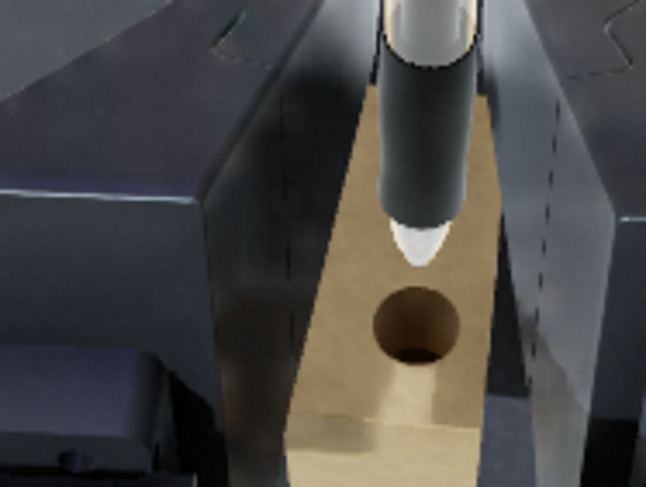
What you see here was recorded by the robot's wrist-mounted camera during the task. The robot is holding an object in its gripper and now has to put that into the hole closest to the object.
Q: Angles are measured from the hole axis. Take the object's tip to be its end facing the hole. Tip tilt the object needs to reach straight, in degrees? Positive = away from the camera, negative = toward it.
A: -3°

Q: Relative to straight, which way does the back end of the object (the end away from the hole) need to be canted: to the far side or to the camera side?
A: Far side
